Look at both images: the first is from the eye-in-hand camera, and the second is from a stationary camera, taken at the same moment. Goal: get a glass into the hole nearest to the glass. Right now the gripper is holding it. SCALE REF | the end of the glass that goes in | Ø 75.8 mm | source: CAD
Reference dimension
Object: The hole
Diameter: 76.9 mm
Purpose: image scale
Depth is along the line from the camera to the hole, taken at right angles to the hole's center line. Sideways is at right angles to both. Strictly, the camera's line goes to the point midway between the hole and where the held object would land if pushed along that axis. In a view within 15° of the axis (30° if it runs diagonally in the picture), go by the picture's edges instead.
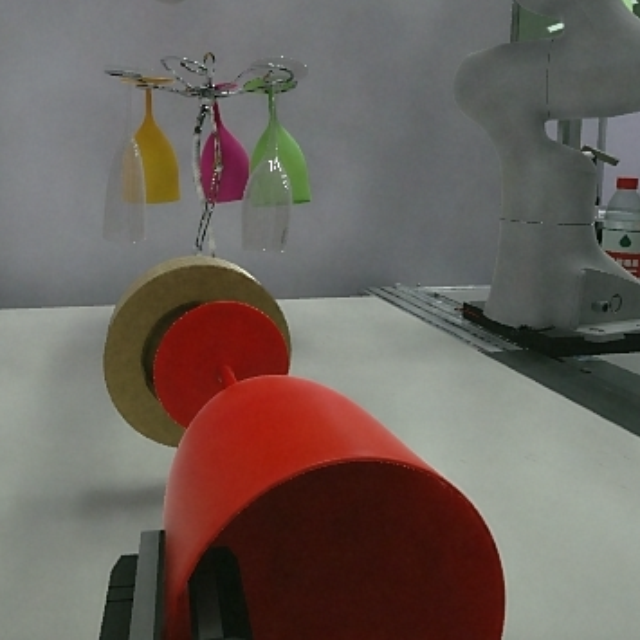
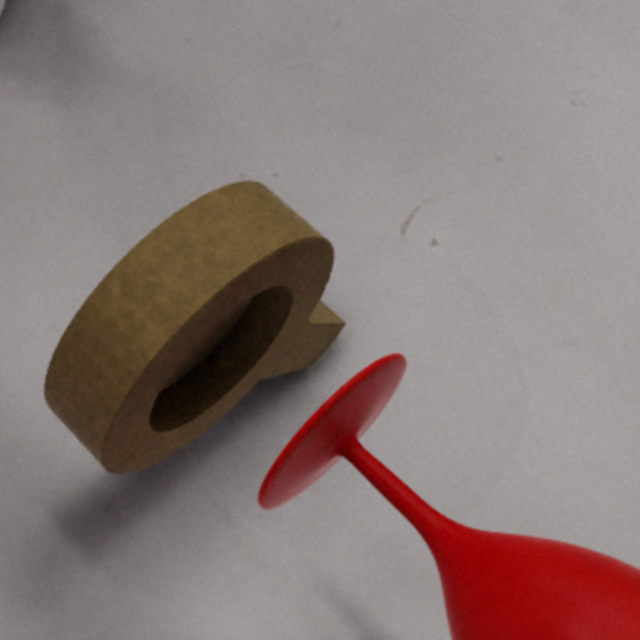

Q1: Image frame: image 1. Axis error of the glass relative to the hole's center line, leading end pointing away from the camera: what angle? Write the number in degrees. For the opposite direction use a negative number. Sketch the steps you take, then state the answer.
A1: If it were straight, the glass would be seen about 24° from end-on
It's seen about 23° from end-on
Its rear end leans 24 - 23 = 1° nearer to the camera, so its leading end points further from the camera
Answer: +1

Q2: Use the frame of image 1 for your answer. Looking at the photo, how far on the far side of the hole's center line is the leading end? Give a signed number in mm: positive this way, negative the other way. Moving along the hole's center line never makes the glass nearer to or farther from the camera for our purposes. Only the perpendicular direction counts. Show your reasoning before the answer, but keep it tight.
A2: Image 1: leading end at (222, 368), hole at (200, 358)
Image 2: leading end at (330, 430), hole at (222, 360)
Let g be the gap along the axis, d the offset away from image 1's camera, and s the offset to the right in image 1
s ≈ 10.0 mm
In image 1 it looks 9.2 mm out along the axis: 0.38 g + 0.93 d - 0.04 s = 9.2
In image 2 it looks 45.5 mm out along the axis: 0.96 g + 0.29 d - 0.02 s = 45.5
Solving: g = 50.8 mm, d = -10.4 mm
Answer: -10.4

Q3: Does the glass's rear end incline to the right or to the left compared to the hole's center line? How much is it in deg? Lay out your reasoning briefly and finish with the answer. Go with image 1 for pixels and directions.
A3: Leading end at (222, 368)
50 mm back along its center line: (241, 408)
If it were straight, that would be at (240, 410)
The difference has a component of 1.4 px to the right
At about 2.2 px/mm, that's 1.4 / 2.2 = 0.6 mm
Its rear end leans asin(0.6 / 50) = 1° that way, so its leading end points to the left
Answer: right, 1 degree

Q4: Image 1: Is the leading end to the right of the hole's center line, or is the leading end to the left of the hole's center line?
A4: right

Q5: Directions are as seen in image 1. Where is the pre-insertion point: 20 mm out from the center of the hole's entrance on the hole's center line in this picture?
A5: (204, 370)

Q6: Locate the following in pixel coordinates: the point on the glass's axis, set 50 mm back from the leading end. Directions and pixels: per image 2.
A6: (435, 528)

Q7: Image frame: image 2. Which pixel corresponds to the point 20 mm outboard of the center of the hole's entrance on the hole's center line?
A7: (258, 395)

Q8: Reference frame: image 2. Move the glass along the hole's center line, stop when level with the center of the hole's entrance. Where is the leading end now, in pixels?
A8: (233, 337)

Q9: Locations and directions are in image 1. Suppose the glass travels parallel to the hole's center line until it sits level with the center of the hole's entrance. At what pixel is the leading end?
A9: (209, 338)
